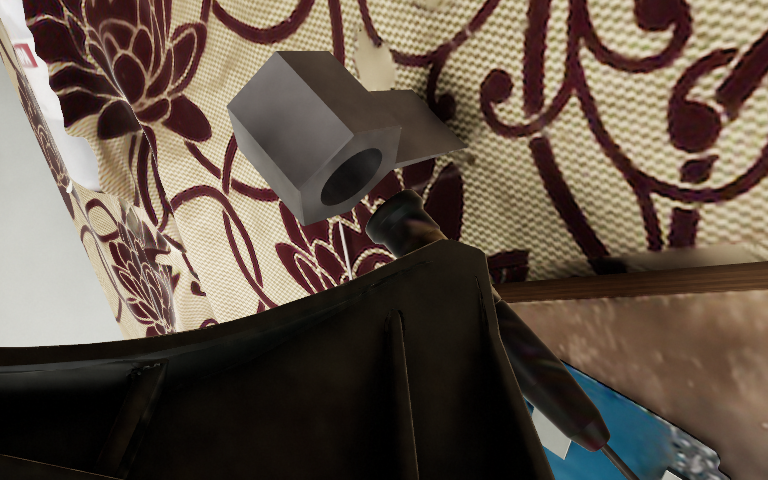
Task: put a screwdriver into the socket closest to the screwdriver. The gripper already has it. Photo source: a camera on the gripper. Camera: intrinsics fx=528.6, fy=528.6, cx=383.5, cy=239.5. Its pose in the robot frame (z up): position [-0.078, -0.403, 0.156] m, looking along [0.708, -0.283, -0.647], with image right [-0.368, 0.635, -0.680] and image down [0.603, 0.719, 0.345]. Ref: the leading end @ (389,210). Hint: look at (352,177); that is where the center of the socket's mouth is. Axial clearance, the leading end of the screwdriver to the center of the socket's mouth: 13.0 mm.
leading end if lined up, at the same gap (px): (381,210)
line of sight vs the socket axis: 66.3°
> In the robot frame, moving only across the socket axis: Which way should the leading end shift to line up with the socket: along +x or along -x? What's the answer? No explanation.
-x
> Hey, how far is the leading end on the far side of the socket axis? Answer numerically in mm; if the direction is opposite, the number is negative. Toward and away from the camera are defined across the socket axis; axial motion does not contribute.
+4
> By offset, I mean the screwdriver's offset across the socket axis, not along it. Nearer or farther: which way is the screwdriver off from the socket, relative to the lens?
Farther
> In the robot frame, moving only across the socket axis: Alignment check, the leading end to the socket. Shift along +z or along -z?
+z
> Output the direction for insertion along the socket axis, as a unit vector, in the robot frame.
[0.00, -1.00, 0.00]
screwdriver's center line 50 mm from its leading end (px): (517,351)
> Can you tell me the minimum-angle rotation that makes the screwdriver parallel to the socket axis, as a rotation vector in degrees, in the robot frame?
[0, 0, 0]
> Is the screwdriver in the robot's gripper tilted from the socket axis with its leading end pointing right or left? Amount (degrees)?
left, 0.1°
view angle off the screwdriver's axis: 71.6°
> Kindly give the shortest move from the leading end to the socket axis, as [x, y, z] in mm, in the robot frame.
[-2.0, 0.0, 4.0]
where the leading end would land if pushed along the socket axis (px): (360,178)
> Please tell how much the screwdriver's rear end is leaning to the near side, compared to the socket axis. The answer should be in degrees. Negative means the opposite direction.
-0.1
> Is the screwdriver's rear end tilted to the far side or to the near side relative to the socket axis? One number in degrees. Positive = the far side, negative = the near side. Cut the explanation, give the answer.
+0.1
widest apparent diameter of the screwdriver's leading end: 64 px
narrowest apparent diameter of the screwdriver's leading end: 20 px
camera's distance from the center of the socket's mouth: 14.7 cm
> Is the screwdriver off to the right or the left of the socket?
It's off to the right.
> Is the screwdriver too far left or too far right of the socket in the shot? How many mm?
Right, 1 mm
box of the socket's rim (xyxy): [320, 148, 382, 205]
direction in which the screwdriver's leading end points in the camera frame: [-0.64, -0.72, 0.28]
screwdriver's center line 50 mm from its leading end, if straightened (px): (516,351)
